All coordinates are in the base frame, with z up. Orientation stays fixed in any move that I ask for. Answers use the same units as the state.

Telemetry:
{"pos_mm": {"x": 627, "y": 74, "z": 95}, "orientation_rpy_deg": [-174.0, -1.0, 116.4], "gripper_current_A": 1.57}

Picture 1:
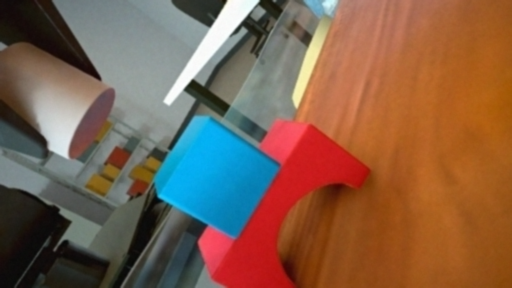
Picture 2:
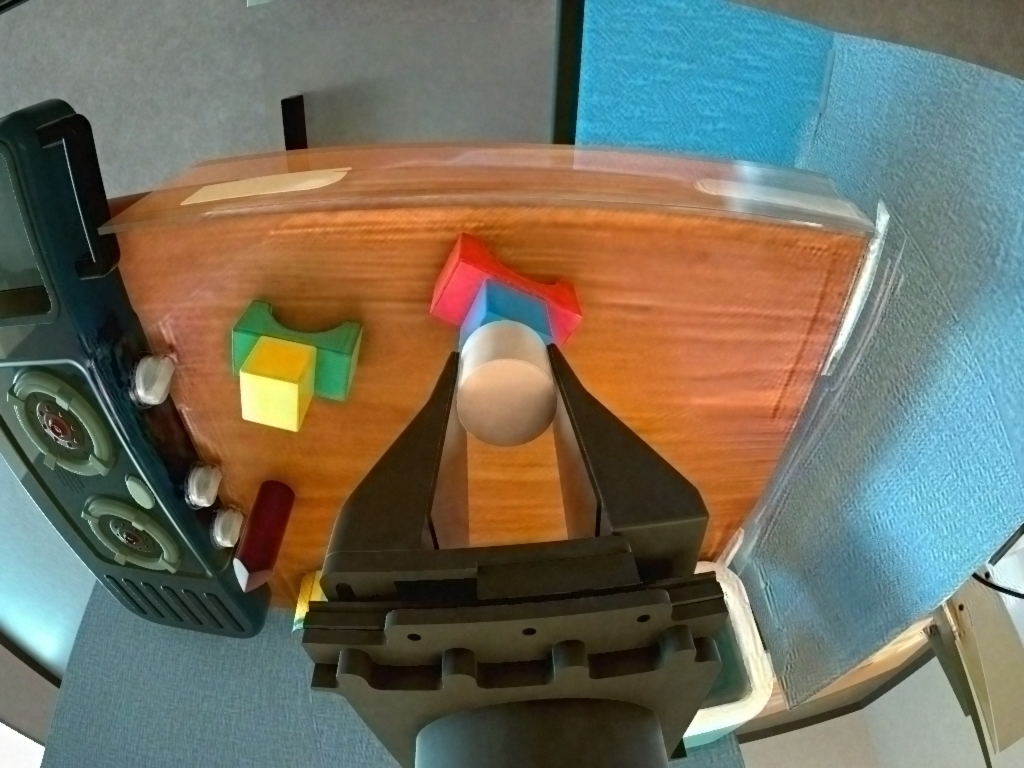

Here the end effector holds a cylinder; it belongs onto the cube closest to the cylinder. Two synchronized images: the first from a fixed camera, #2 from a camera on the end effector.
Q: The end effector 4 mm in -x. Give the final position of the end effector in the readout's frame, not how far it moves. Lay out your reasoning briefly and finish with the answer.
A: Now at {"x": 627, "y": 74, "z": 95}
Move by {"x": -4, "y": 0, "z": 0}
x: 627 - 4 = 623
y: 74 + 0 = 74
z: 95 + 0 = 95
Answer: {"x": 623, "y": 74, "z": 95}
